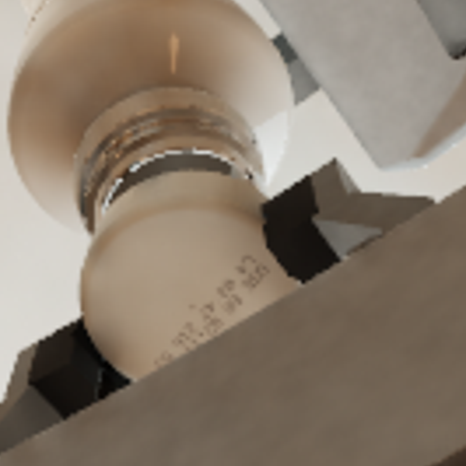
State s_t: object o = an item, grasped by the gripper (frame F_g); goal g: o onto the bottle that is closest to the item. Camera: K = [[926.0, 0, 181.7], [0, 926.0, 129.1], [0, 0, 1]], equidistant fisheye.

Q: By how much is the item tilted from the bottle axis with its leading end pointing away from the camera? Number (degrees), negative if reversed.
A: +14
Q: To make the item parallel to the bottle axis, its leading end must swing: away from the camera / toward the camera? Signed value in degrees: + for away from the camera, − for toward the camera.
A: -14
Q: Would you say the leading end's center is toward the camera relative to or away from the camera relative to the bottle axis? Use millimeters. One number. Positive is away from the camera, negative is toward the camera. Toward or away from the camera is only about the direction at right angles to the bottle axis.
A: 0
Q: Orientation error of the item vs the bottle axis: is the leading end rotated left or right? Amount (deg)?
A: Right, 10 degrees
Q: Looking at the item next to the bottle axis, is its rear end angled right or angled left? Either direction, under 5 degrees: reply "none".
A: Left
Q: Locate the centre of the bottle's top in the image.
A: [181, 220]
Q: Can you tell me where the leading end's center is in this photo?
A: [195, 271]
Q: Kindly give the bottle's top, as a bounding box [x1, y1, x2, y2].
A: [95, 144, 264, 289]
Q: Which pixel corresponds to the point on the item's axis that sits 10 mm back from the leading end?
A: [191, 297]
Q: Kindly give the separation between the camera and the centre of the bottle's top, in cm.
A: 17.9 cm
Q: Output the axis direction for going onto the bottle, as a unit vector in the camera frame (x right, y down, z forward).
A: [-0.16, -0.46, 0.87]
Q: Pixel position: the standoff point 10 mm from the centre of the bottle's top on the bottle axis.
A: [190, 250]
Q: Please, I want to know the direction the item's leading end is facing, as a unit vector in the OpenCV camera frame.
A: [0.07, -0.29, 0.95]
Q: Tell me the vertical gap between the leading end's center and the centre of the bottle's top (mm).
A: 17 mm
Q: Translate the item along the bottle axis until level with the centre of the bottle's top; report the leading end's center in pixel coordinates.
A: [179, 219]
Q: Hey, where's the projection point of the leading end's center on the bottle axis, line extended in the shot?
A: [197, 273]
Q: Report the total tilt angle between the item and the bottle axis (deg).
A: 17 degrees
